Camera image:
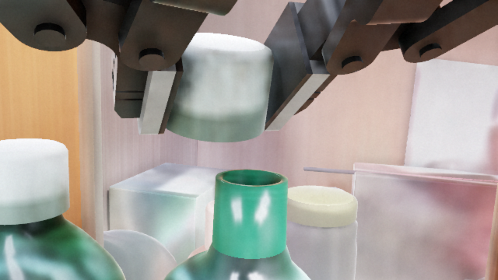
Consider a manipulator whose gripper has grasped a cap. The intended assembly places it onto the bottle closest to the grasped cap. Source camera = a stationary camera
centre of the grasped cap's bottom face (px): (213, 121)
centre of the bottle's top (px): (251, 177)
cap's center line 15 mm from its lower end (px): (217, 72)
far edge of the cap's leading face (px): (216, 105)
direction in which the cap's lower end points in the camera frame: [-0.12, 0.92, 0.38]
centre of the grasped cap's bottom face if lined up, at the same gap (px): (253, 123)
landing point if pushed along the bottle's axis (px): (211, 175)
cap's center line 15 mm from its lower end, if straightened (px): (214, 70)
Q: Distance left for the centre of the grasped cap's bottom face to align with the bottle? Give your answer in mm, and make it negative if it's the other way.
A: -12
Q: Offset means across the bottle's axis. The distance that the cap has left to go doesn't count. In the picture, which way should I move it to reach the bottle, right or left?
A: right
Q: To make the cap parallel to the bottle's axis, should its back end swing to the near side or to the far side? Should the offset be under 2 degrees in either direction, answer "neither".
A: far side
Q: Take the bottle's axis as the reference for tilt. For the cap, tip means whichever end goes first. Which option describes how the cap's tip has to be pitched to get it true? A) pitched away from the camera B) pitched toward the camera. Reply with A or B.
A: B
